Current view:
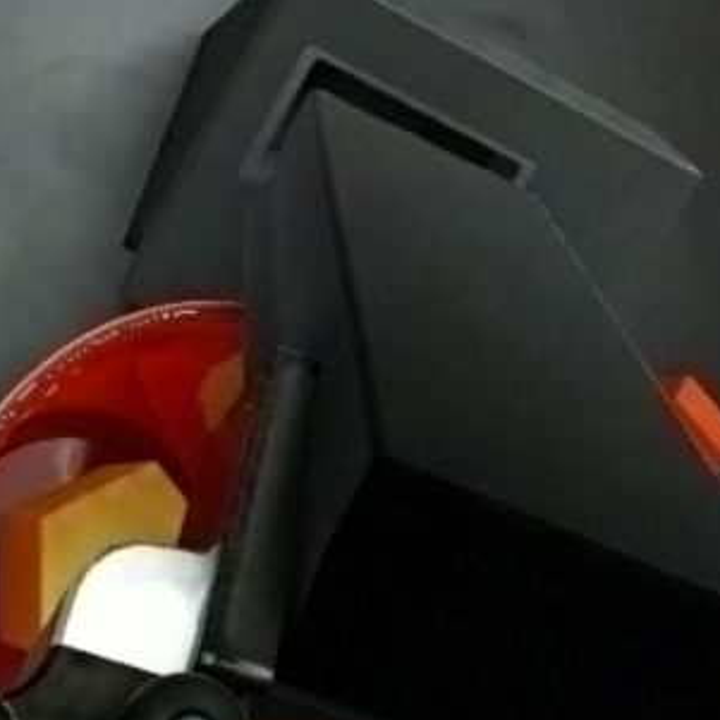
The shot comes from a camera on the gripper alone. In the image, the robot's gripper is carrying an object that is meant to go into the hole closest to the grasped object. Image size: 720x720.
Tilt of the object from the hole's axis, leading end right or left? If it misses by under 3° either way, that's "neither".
neither
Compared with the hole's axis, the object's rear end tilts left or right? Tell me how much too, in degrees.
Right, 2°
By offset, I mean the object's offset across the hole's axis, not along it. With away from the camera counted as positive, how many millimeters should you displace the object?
1 mm
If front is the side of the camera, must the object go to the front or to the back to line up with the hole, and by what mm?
To the back, 1 mm.
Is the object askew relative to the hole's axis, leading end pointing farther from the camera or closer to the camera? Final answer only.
Closer
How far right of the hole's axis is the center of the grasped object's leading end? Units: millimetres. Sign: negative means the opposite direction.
0
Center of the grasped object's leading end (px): (393, 202)
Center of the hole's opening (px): (388, 169)
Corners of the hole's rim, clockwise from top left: (316, 55), (523, 165), (457, 277), (250, 173)
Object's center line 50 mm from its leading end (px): (427, 314)
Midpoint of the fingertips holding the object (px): (466, 464)
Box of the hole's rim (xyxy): [250, 55, 523, 277]
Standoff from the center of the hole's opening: 25 mm
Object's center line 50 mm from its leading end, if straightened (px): (415, 303)
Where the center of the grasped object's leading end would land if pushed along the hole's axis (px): (386, 166)
